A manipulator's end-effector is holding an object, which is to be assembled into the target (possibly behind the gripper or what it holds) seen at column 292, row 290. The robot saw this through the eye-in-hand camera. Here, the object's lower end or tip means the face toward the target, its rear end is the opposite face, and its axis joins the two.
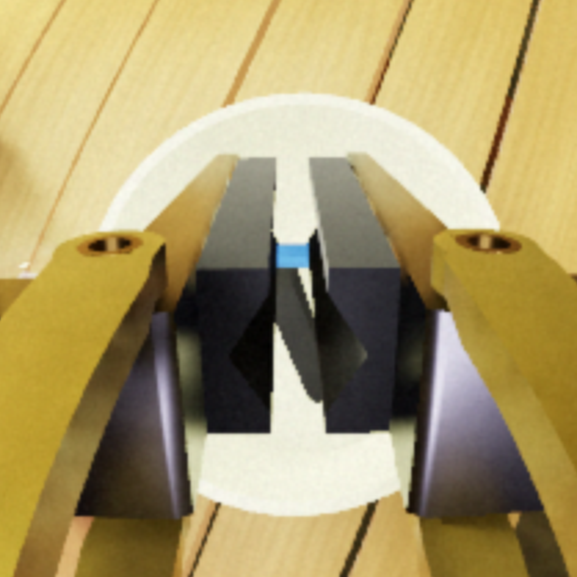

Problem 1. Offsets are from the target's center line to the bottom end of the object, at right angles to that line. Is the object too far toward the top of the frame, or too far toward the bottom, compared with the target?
Too far toward the top
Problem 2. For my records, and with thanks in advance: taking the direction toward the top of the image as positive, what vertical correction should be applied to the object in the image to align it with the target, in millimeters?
-5.4 mm
